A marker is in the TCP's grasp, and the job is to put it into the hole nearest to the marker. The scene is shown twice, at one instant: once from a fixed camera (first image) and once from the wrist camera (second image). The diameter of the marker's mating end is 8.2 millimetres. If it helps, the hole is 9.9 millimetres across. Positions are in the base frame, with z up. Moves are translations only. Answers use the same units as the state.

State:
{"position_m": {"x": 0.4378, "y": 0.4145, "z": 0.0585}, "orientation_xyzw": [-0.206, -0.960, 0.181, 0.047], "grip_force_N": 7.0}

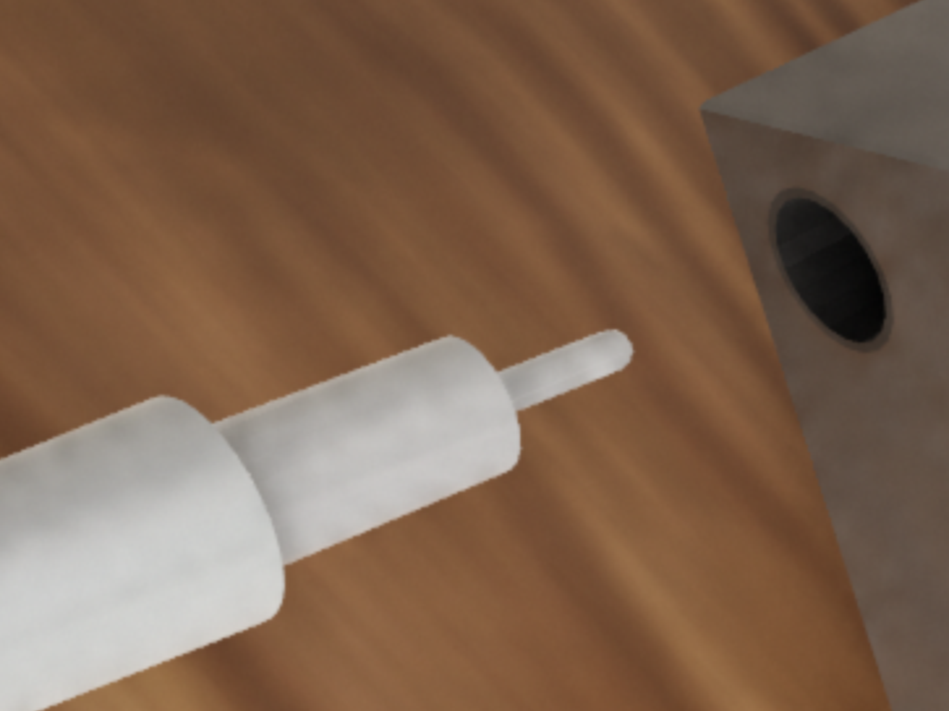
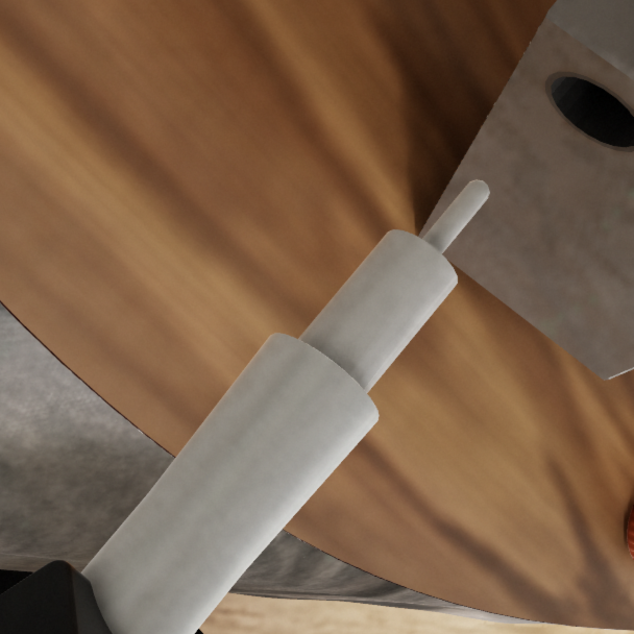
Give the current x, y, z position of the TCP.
{"x": 0.4378, "y": 0.4145, "z": 0.0585}
